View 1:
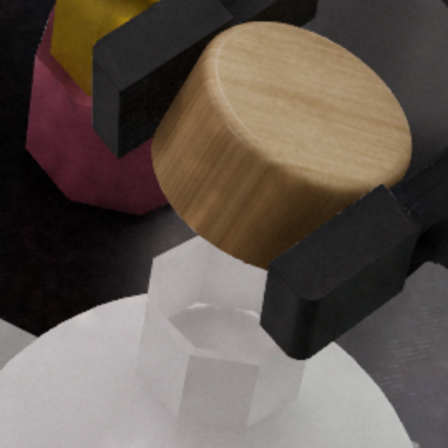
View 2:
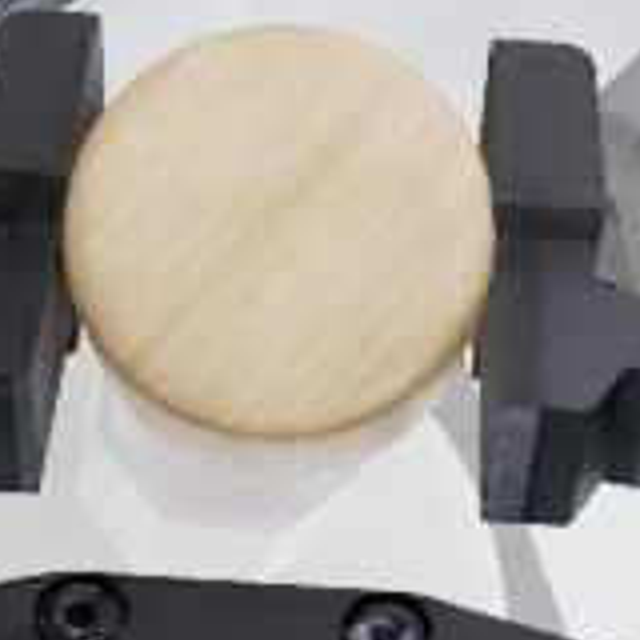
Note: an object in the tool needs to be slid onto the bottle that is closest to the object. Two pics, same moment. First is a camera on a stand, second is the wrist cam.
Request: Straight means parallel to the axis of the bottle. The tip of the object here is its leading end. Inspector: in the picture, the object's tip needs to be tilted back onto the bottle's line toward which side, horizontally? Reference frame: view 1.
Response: Right

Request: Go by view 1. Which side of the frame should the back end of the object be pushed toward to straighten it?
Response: Left

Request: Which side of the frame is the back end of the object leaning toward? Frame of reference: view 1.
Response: Right

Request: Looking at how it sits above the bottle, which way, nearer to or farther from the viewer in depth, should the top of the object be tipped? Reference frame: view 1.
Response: Toward the viewer

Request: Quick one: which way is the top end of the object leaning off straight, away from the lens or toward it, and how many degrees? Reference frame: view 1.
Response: Away from the lens, 5°
